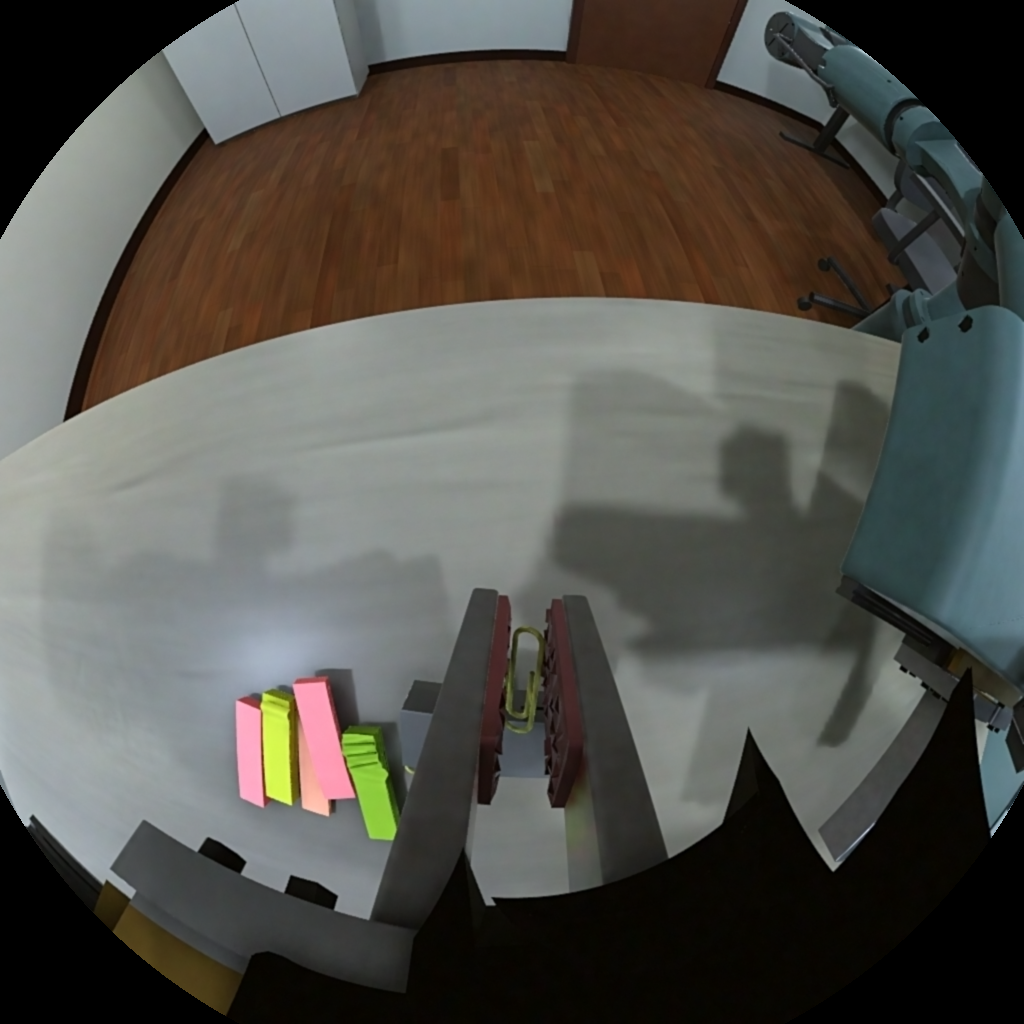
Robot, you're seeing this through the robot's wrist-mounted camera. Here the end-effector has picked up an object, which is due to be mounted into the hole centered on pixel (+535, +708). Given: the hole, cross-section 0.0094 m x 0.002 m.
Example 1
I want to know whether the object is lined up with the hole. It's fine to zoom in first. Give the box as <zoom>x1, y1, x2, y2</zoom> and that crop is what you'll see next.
<zoom>400, 610, 640, 850</zoom>
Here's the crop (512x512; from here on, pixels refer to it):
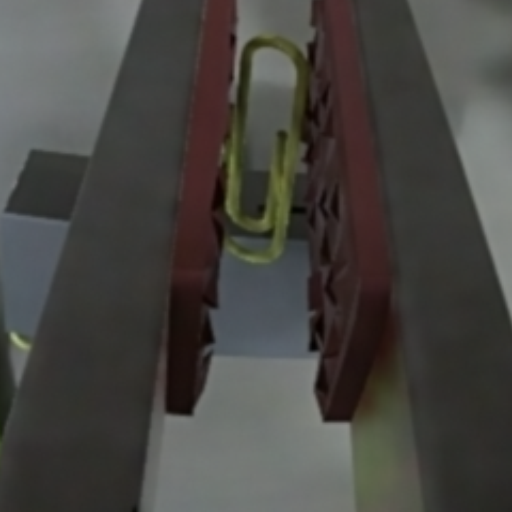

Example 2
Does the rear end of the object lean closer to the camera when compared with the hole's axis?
Yes

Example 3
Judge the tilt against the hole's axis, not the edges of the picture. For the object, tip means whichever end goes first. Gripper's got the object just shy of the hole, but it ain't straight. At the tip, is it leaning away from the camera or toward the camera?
Away

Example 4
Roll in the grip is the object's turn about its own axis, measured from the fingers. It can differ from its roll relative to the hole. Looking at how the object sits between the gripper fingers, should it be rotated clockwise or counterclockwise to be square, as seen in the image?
Counterclockwise

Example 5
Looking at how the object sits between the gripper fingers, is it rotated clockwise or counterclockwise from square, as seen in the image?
Clockwise

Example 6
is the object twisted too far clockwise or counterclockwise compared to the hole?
clockwise

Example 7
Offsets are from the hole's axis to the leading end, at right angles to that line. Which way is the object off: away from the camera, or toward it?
toward

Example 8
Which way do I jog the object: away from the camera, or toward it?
away

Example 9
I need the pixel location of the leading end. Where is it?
(245, 257)

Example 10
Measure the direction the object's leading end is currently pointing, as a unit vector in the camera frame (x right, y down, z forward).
[-0.07, 0.94, 0.32]

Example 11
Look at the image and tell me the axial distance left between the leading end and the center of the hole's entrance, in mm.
2.6 mm

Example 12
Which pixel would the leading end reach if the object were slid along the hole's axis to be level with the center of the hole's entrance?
(243, 274)

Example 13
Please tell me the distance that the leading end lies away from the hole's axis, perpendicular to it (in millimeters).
16.8 mm

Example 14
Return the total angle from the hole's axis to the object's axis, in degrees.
14°
